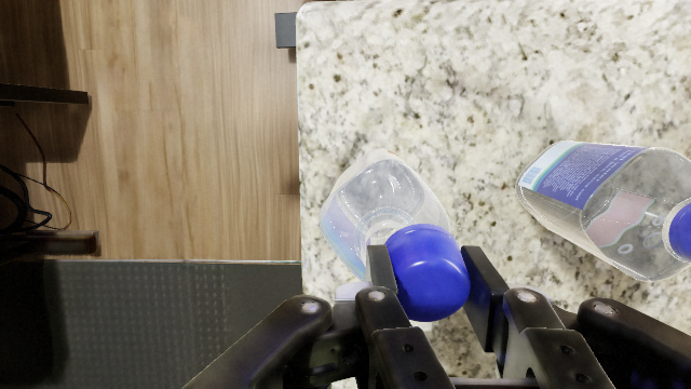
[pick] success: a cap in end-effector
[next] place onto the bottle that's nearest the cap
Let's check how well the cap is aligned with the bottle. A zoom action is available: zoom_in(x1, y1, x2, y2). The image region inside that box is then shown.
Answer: zoom_in(340, 130, 540, 330)
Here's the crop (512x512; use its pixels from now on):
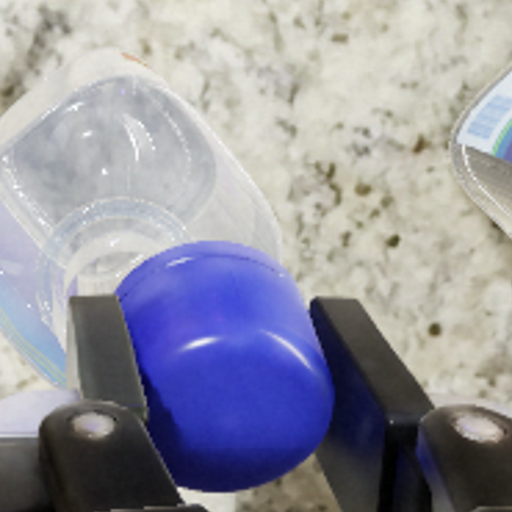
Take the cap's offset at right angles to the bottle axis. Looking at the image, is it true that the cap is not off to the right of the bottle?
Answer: No
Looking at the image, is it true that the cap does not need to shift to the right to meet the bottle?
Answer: Yes
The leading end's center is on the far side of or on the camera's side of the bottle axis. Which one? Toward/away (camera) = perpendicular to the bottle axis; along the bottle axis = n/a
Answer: Camera's side
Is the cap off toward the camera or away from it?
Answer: toward
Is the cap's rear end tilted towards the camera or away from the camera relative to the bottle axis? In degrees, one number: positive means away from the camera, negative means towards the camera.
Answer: 20.1
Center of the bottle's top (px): (125, 312)
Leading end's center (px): (203, 323)
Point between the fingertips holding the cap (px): (206, 352)
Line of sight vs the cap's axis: 38.1 degrees
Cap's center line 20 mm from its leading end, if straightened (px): (220, 367)
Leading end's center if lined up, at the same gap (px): (132, 353)
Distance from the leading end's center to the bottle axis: 12 mm
